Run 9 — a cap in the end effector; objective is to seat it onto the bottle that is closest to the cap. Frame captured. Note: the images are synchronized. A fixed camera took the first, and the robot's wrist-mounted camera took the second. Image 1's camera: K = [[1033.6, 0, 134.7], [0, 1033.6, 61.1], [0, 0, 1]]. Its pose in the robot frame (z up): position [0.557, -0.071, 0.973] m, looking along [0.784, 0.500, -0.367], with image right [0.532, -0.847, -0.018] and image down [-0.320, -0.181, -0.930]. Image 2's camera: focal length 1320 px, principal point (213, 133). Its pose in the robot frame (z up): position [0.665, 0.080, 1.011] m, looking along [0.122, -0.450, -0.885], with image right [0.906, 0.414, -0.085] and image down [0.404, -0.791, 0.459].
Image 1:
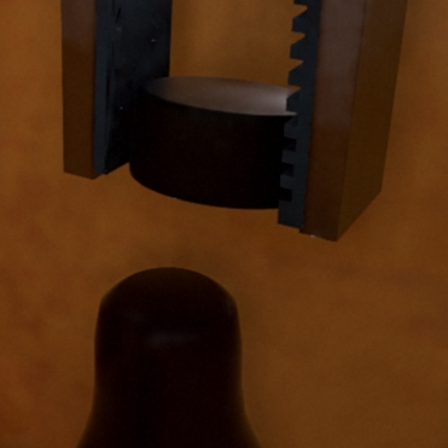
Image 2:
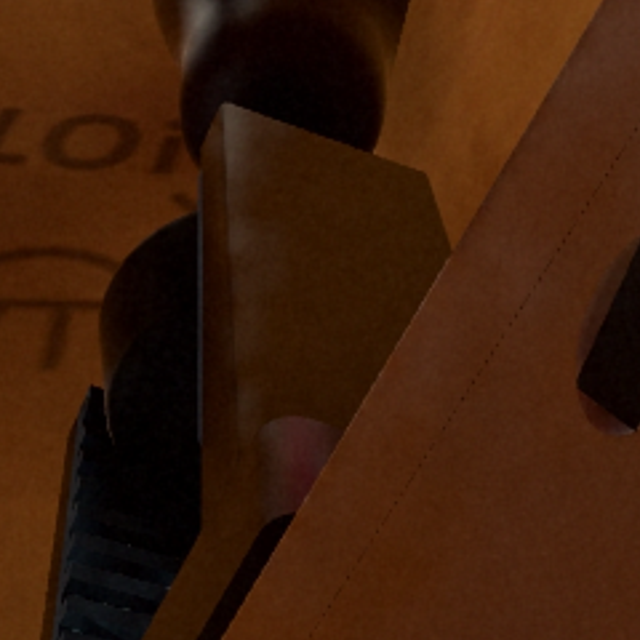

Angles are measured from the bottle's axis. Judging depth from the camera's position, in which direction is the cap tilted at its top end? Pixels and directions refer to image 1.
Away from the camera's position

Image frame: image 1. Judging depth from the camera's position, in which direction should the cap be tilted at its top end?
Toward the camera's position

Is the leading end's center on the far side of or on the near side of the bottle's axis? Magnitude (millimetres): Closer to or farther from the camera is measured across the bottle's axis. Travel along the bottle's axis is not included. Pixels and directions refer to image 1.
3.8 mm to the near side

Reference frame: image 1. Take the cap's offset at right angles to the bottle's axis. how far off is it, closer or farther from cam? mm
closer, 3.8 mm

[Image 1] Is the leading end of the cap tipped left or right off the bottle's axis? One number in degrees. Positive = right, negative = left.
-6

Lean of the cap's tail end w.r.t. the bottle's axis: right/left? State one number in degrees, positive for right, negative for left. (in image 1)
6
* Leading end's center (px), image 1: (221, 180)
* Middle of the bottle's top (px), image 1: (167, 294)
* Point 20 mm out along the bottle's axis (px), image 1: (167, 196)
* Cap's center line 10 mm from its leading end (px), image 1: (228, 122)
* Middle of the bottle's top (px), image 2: (278, 134)
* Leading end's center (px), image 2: (239, 314)
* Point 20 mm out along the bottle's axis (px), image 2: (271, 217)
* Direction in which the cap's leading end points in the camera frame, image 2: [-0.13, -0.53, 0.84]
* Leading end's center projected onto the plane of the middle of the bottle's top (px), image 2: (253, 199)
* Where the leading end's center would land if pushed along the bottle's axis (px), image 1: (220, 307)

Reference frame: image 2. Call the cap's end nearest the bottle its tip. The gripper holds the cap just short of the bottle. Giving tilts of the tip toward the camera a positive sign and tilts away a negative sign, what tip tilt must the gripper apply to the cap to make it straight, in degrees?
-4°

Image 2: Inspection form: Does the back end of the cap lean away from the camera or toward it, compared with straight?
The back end leans 4° away from the camera.
